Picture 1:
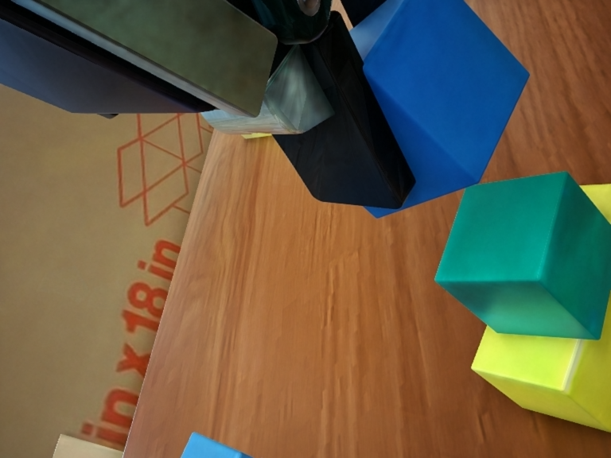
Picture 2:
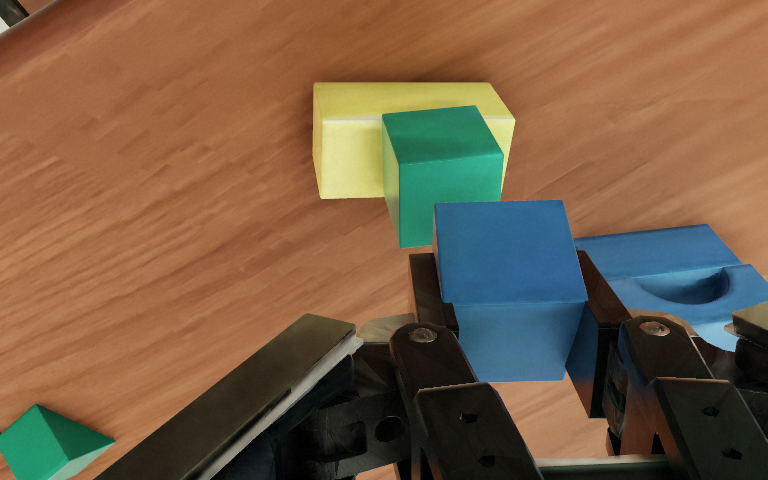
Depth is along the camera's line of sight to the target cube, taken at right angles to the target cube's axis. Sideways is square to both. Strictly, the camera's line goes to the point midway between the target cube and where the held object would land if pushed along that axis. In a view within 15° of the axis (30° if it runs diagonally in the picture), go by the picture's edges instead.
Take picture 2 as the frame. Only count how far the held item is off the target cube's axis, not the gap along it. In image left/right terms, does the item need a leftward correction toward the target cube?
Yes

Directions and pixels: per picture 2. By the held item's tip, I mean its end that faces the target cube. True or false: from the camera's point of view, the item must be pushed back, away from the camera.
True

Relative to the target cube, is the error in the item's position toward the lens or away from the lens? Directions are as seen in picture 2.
Toward the lens

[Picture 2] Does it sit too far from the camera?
No.

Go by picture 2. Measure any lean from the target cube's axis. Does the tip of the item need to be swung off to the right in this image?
No.

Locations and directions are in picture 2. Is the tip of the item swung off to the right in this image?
Yes.

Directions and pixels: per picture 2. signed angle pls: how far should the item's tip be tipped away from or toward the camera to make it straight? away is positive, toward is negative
+7°
